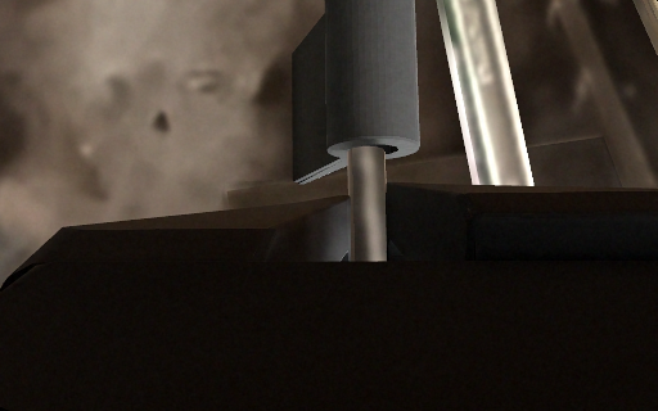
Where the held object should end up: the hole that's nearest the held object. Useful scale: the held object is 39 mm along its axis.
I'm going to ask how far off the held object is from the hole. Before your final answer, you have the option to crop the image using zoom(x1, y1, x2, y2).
zoom(280, 100, 480, 300)
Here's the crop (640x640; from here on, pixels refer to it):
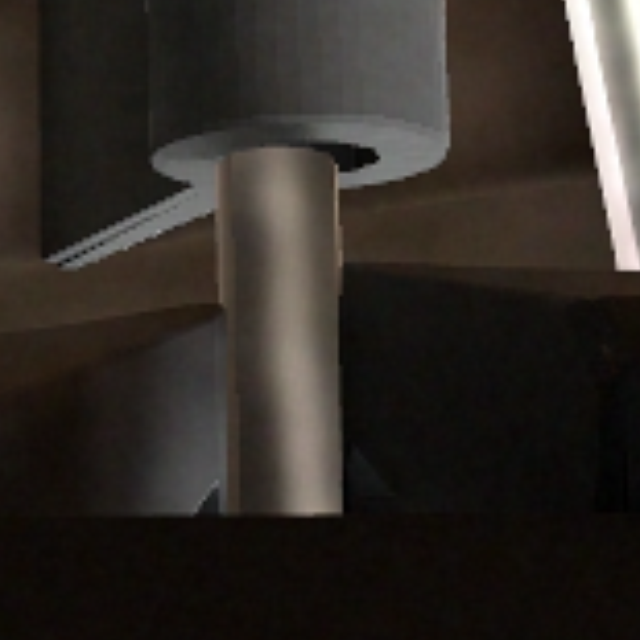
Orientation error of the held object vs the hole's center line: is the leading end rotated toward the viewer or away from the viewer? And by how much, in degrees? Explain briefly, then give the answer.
If it were straight, the held object would be seen about 77° from end-on
It's seen about 72° from end-on
Its back end leans 77 - 72 = 5° toward the viewer, so its leading end points away from the viewer
Answer: 5° away
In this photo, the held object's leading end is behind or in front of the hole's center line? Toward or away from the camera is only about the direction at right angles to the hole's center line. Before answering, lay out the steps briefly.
Leading end at [276, 164], hole at [297, 159]
Gap along the axis ≈ 2.3 mm
Pushed straight in, it lands at [275, 130]
Its miss has a component of 29.9 px toward the viewer
Scale that way ≈ 3.47 px/mm
Offset = 29.9 / 3.47 = 8.6 mm
Answer: in front
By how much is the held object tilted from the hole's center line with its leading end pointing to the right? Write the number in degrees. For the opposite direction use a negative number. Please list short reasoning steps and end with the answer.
Leading end at [276, 164]
20 mm back along its center line: [285, 466]
If it were straight, that would be at [282, 468]
The difference has a component of 2.8 px to the right
At about 15.78 px/mm, that's 2.8 / 15.78 = 0.2 mm
Its back end leans asin(0.2 / 20) = 1° that way, so its leading end points to the left
Answer: -1
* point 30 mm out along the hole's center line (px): [308, 588]
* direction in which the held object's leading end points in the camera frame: [-0.02, -0.98, 0.22]
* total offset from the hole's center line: 8.7 mm
